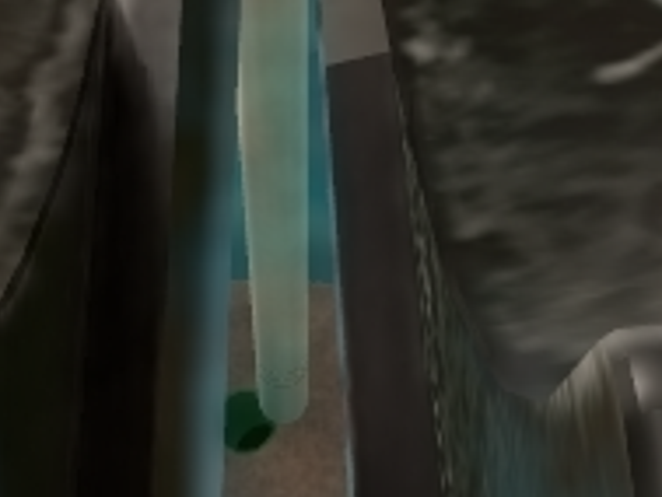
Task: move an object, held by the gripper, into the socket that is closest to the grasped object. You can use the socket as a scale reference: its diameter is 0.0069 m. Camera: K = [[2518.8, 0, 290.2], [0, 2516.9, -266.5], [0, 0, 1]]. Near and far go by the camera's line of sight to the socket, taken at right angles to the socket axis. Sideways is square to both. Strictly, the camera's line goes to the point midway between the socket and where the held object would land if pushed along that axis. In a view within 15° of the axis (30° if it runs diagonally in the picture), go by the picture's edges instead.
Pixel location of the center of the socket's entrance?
(244, 421)
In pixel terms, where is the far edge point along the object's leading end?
(271, 379)
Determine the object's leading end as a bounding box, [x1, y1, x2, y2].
[259, 376, 307, 425]
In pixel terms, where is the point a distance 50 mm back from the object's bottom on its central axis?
(279, 279)
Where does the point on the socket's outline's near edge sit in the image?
(259, 446)
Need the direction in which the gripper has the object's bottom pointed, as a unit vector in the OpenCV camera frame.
[0.01, 0.47, 0.88]
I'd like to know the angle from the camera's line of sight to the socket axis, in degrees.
17.1 degrees
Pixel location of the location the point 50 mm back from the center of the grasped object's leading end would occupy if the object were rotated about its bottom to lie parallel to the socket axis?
(211, 266)
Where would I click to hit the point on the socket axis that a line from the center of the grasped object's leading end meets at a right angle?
(237, 408)
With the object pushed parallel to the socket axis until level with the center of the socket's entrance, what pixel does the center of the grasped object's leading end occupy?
(290, 413)
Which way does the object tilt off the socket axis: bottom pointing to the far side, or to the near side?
Far side
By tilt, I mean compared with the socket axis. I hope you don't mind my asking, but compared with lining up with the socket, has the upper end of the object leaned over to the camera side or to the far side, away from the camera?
Camera side
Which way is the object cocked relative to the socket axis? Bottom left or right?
Left
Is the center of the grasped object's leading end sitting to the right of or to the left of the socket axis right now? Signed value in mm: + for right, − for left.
+5.0
